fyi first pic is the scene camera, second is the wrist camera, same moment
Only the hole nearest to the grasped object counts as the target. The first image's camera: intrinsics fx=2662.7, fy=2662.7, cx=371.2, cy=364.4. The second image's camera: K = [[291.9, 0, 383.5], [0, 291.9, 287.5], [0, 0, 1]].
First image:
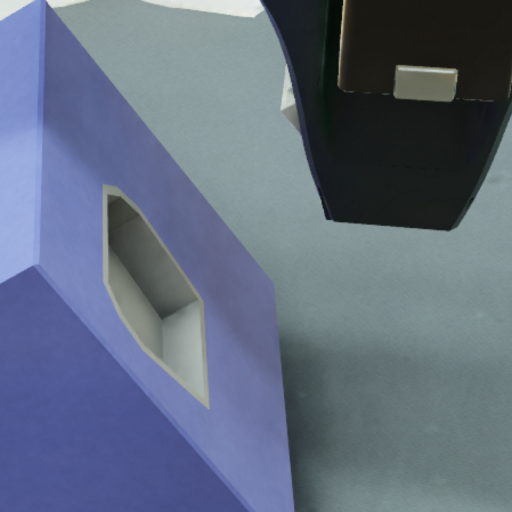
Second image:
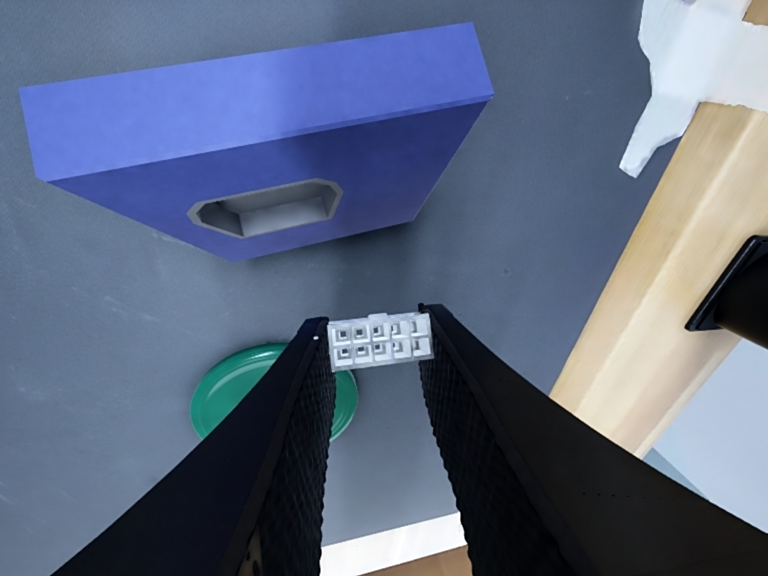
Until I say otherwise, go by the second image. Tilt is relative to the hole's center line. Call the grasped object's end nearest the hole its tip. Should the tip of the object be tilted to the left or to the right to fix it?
The tip should be tilted to the left.

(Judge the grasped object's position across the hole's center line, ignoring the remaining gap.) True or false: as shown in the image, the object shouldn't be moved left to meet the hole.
False

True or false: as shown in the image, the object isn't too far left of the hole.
True

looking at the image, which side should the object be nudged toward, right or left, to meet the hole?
left

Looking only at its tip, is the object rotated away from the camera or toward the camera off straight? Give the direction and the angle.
Away from the camera, 1.6°
